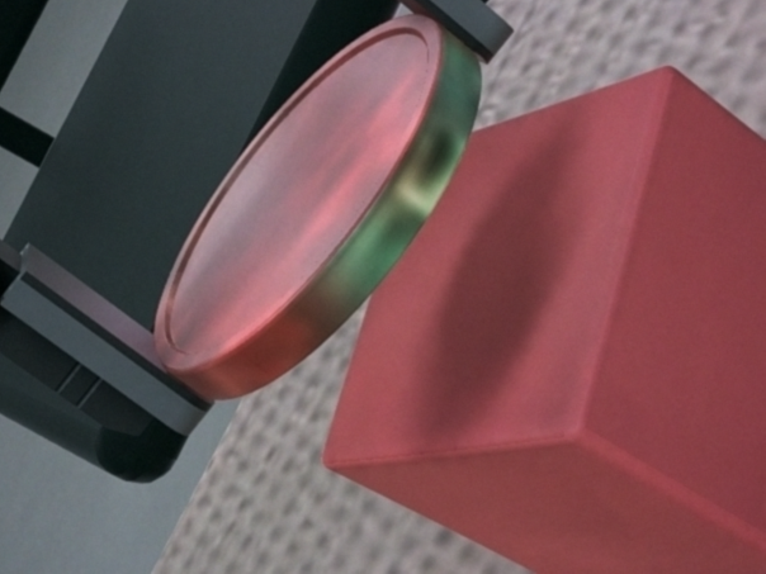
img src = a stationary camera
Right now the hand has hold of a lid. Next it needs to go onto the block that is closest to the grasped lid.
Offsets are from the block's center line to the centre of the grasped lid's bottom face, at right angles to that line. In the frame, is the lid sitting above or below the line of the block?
Below
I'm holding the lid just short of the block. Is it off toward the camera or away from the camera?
It's off toward the camera.
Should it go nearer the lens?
No
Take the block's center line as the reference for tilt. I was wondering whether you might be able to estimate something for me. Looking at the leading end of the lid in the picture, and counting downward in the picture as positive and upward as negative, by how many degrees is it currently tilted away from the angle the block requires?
+6°
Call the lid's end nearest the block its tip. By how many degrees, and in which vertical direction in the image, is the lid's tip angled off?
6° down
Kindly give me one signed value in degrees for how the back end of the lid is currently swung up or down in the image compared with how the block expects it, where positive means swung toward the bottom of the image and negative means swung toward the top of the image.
-6°
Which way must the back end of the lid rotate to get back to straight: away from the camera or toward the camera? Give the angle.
Toward the camera, 7°
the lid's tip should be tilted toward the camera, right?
no
